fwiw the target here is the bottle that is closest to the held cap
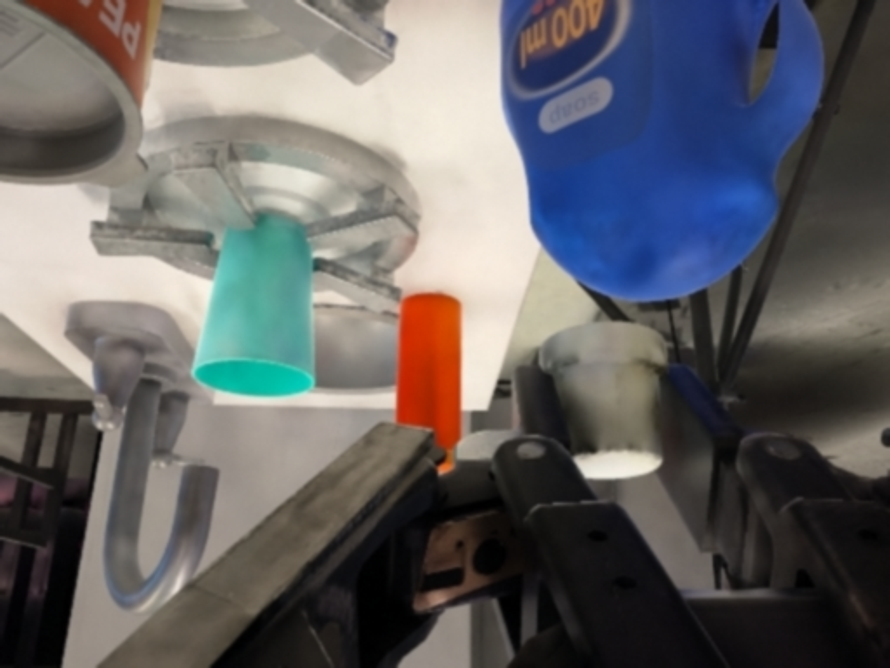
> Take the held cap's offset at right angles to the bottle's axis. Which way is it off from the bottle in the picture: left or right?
Left

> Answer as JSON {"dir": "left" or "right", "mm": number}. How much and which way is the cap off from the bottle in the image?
{"dir": "left", "mm": 14.2}

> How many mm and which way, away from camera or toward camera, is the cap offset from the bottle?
9.7 mm toward the camera.

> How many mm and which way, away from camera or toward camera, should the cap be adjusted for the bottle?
9.7 mm away from the camera.

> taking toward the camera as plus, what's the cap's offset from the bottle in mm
+9.7 mm

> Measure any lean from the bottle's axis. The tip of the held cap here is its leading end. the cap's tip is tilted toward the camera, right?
no

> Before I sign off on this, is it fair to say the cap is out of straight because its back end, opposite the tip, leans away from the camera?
No
